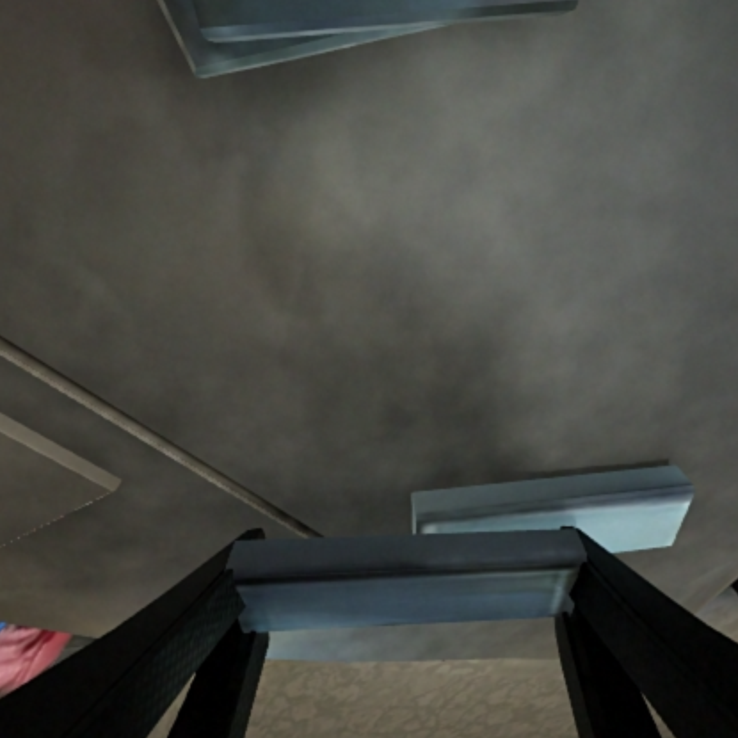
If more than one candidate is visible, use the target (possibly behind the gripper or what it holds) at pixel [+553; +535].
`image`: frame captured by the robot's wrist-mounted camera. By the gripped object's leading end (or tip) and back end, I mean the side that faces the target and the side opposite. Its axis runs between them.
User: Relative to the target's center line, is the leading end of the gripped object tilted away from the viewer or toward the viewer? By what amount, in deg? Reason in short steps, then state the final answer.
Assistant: Leading end at [408, 565]
10 mm back along its center line: [410, 618]
If it were straight, that would be at [414, 617]
The difference has a component of 0.9 px toward the viewer
At about 3.26 px/mm, that's 0.9 / 3.26 = 0.3 mm
Its back end leans asin(0.3 / 10) = 2° that way, so its leading end points away from the viewer
Final answer: away, 2 deg
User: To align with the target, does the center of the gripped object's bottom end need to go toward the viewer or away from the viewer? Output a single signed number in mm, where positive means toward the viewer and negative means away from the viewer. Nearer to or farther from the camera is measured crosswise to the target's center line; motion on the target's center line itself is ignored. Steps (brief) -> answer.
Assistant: Leading end at [408, 565], target at [553, 535]
Gap along the axis ≈ 3.6 mm
Pushed straight on, it lands at [405, 548]
Its miss has a component of 27.6 px toward the viewer
Scale that way ≈ 3.02 px/mm
Offset = 27.6 / 3.02 = 9.1 mm
Final answer: -9.1
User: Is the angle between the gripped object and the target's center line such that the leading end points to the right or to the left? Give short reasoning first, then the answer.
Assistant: Leading end at [408, 565]
10 mm back along its center line: [410, 618]
If it were straight, that would be at [414, 617]
The difference has a component of 4.1 px to the left
At about 5.7 px/mm, that's 4.1 / 5.7 = 0.7 mm
Its back end leans asin(0.7 / 10) = 4° that way, so its leading end points to the right
Final answer: right
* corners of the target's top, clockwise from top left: [414, 519], [697, 487], [671, 548], [415, 581]
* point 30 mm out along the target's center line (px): [632, 706]
